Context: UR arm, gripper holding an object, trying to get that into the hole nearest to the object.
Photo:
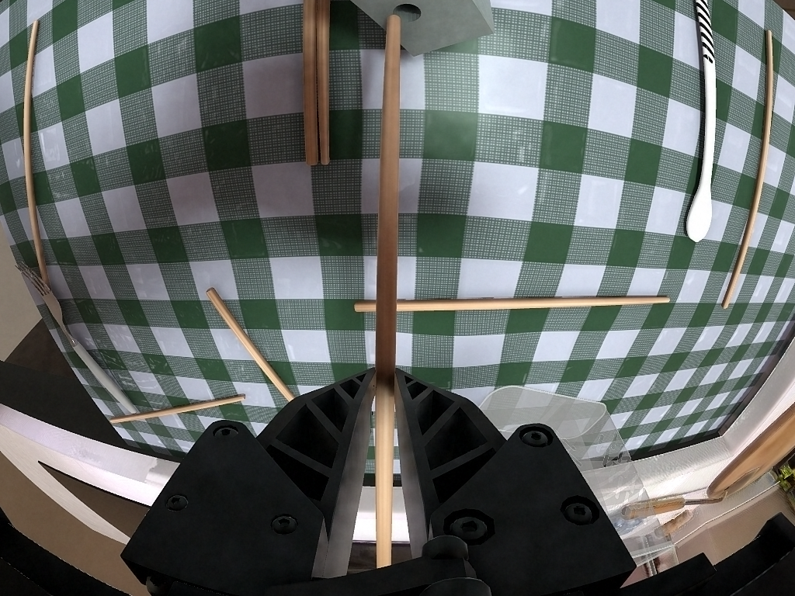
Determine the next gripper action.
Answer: Swing the object's back end 9 degrees closer to the camera, pivoting on its leading end. Shift the object 4.3 mm right. Then slide it straight in.
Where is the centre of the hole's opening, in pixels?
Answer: [406, 13]
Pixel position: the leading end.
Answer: [393, 16]
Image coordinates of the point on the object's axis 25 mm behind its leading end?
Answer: [391, 77]
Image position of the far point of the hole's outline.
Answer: [406, 22]
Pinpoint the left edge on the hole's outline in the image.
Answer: [392, 12]
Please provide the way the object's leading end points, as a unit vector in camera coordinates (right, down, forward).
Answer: [0.02, -0.99, -0.16]
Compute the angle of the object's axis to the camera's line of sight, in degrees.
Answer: 54
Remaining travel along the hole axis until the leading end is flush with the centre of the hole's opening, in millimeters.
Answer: 2.3 mm
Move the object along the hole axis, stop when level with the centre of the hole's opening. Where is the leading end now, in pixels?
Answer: [394, 12]
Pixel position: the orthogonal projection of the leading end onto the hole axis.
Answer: [406, 17]
